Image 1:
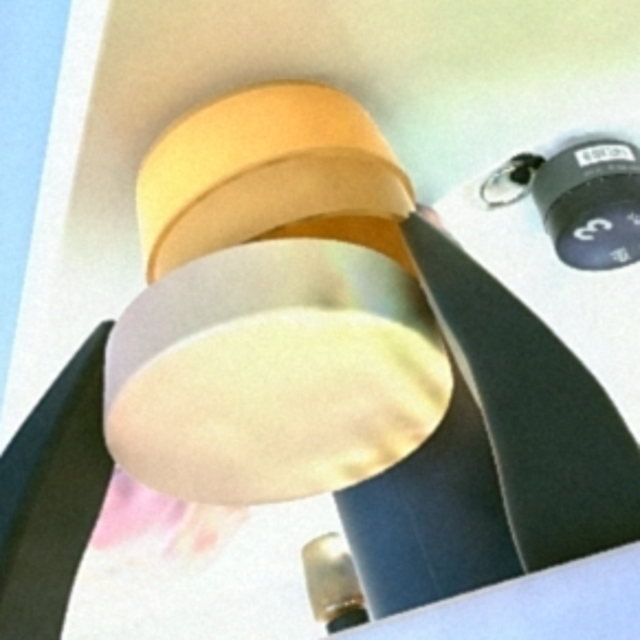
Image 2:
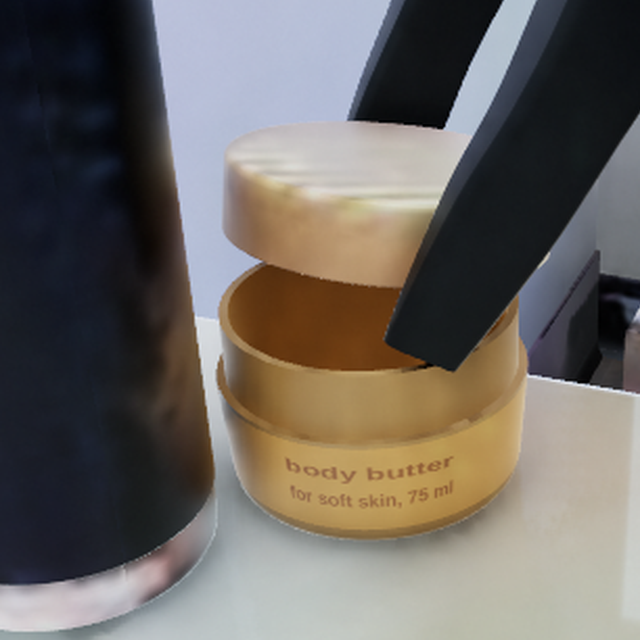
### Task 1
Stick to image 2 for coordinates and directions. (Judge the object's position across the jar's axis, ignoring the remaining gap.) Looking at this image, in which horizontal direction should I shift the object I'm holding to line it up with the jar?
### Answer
To the left.
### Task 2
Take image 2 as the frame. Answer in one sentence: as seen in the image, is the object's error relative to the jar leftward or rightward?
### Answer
Its error is rightward.
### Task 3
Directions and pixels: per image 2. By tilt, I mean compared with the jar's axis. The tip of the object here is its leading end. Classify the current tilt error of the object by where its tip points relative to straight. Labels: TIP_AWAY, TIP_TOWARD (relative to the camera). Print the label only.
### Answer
TIP_TOWARD
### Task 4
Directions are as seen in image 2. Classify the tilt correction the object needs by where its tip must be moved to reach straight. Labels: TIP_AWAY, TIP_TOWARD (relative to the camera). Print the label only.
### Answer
TIP_AWAY
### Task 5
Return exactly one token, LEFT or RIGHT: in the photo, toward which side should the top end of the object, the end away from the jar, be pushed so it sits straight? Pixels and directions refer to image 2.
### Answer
LEFT
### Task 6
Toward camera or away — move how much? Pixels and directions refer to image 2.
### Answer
10.7 mm toward the camera.
